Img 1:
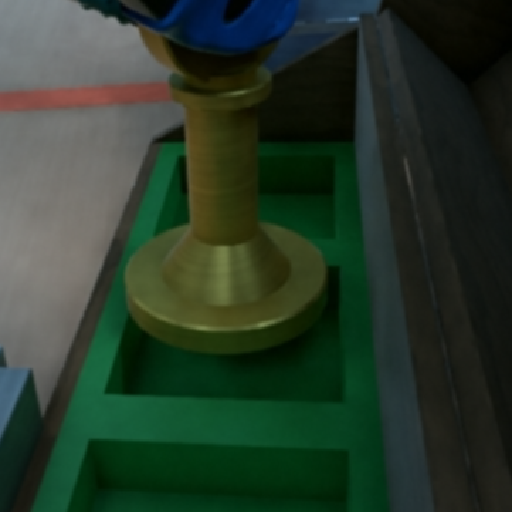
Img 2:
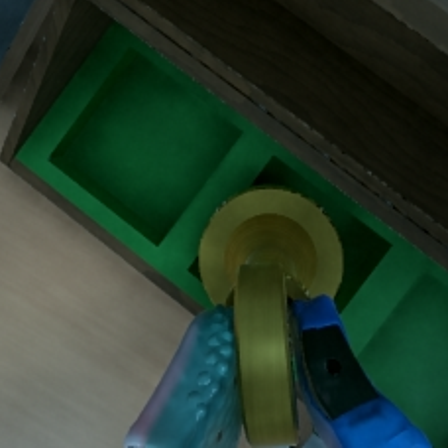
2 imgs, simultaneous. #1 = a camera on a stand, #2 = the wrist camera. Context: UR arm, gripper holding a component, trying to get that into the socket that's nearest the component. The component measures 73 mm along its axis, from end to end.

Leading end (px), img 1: [226, 292]
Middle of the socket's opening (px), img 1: [232, 323]
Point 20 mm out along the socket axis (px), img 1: [228, 237]
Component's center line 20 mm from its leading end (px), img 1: [223, 205]
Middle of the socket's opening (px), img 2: [288, 257]
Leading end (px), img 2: [270, 254]
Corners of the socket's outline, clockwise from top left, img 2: [273, 153], [393, 244], [303, 363], [185, 270]
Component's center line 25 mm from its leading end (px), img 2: [269, 283]
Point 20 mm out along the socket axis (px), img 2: [290, 281]
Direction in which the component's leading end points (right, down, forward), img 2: [0.08, 0.04, 1.00]
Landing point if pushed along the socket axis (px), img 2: [270, 250]
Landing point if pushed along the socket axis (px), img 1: [227, 307]
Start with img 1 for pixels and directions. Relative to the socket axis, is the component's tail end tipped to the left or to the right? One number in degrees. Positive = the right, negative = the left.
+1
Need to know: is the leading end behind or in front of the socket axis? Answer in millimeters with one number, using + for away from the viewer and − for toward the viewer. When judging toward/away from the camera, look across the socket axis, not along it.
+5.4
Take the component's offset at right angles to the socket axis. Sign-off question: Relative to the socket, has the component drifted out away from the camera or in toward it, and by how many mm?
Out away from the camera, 5.4 mm
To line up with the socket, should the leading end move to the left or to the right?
Right
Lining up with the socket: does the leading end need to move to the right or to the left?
Right
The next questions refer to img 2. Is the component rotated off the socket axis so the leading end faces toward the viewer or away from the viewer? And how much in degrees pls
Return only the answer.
1° away
